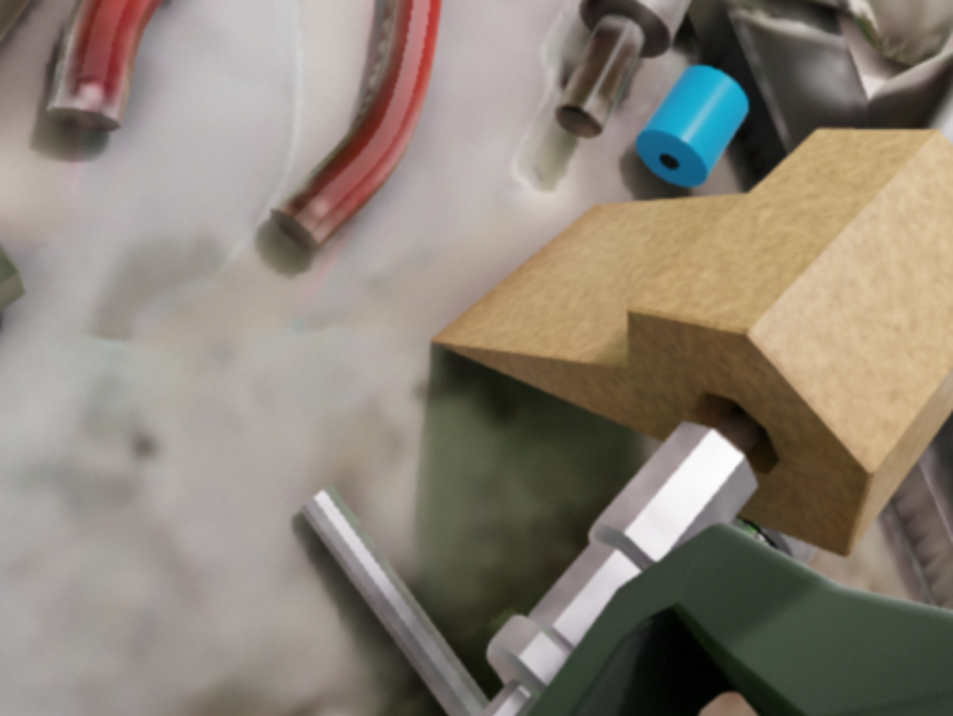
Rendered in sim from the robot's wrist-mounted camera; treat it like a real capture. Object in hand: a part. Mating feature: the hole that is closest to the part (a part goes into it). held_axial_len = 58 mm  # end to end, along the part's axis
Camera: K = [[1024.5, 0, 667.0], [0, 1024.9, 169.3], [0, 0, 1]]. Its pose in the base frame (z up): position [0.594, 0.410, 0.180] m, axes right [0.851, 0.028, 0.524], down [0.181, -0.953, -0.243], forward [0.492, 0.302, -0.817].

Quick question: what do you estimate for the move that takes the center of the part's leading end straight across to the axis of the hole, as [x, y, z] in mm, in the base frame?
[0.7, -0.8, -3.2]
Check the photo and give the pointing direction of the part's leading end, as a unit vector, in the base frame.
[0.70, 0.71, -0.01]
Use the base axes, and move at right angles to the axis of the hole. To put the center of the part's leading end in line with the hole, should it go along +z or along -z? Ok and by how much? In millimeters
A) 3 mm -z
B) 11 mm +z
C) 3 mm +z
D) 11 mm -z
A
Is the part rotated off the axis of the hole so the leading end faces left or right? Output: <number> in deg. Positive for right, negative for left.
-1
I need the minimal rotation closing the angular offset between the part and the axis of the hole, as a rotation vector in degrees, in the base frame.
[0, -1, -1]
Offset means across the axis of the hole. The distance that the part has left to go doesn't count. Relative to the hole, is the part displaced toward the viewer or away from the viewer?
Toward the viewer
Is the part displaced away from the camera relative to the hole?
No
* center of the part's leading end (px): x=718, y=456
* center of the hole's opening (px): x=735, y=433
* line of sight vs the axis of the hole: 63 degrees
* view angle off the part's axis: 64 degrees
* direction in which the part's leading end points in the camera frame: [0.61, -0.55, 0.57]
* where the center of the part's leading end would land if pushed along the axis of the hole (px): x=745, y=425
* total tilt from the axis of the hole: 1 degree
